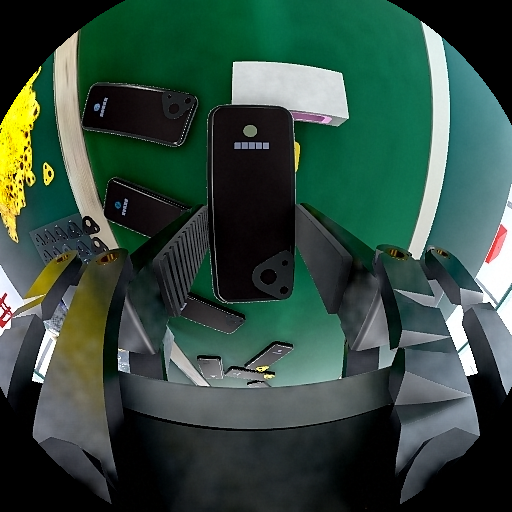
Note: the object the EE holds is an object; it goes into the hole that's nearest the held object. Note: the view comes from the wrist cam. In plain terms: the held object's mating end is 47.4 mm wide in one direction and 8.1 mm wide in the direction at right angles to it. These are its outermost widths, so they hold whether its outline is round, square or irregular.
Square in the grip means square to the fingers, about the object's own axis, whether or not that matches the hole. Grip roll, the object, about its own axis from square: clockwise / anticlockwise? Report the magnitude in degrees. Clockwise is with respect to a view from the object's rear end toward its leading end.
clockwise, 4°
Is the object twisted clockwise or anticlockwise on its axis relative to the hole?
clockwise
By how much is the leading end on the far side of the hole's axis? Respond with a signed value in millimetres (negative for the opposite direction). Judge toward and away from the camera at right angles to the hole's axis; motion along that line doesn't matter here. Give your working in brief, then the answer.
Leading end at (250,105), hole at (287,115)
Gap along the axis ≈ 1.2 mm
Pushed straight in, it lands at (250,104)
Its miss has a component of 11.5 px nearer to the camera
Scale that way ≈ 0.69 px/mm
Offset = 11.5 / 0.69 = 16.7 mm
=> -16.7
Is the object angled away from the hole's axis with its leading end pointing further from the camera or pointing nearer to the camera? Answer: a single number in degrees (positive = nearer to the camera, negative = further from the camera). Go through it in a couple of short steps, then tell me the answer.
If it were straight, the object would be seen about 62° from end-on
It's seen about 61° from end-on
Its rear end leans 62 - 61 = 1° nearer to the camera, so its leading end points further from the camera
=> -1
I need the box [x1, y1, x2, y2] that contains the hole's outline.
[249, 110, 326, 121]
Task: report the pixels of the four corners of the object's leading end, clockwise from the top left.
(214,103), (286,104), (283,110), (215,109)
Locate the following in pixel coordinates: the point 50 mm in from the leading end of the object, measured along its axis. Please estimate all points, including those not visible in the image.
(251,189)
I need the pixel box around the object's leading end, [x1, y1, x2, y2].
[214, 103, 286, 110]
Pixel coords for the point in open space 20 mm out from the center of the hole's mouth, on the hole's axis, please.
(289,143)
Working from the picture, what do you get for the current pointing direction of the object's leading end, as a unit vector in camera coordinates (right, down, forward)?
[-0.02, -0.97, -0.25]
